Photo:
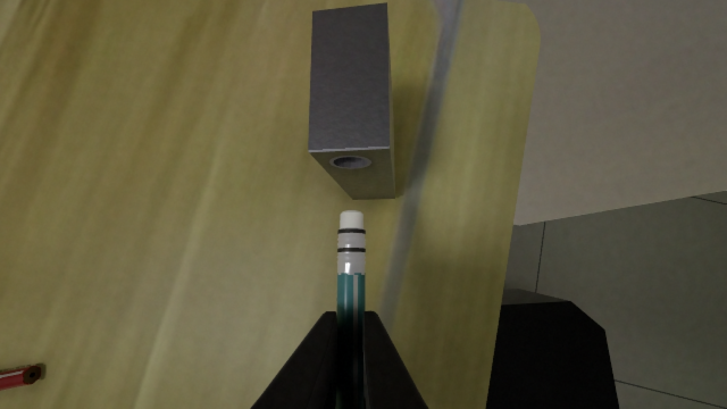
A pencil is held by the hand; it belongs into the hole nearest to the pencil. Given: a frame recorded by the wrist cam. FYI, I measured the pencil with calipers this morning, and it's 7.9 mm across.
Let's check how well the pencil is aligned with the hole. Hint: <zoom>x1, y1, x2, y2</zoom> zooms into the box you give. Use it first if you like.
<zoom>250, 140, 440, 330</zoom>
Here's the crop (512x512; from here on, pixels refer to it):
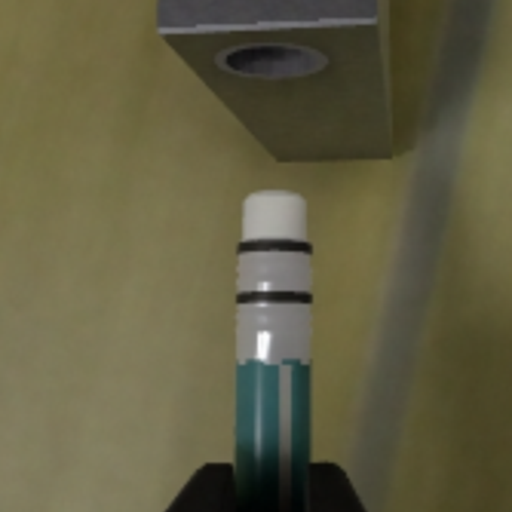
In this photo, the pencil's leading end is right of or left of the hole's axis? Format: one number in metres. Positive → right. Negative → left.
+0.0005
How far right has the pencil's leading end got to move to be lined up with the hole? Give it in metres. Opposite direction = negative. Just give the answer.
-0.0005
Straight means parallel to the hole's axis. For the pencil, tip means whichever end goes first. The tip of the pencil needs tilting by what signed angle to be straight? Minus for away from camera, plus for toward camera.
+4°
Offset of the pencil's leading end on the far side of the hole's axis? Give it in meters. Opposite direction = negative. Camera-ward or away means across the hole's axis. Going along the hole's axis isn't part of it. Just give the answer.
+0.0001
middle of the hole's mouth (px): [271, 61]
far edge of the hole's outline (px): [271, 75]
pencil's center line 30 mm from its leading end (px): [272, 496]
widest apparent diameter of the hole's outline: 91 px
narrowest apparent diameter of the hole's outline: 29 px
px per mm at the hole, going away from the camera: 2.8
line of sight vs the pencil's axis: 78 degrees
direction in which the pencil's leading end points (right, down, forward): [0.00, -0.97, 0.23]
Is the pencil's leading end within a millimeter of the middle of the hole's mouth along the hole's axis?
no
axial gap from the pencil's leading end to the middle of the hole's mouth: 0.0149 m
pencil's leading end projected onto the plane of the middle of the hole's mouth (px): [275, 62]
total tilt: 4 degrees
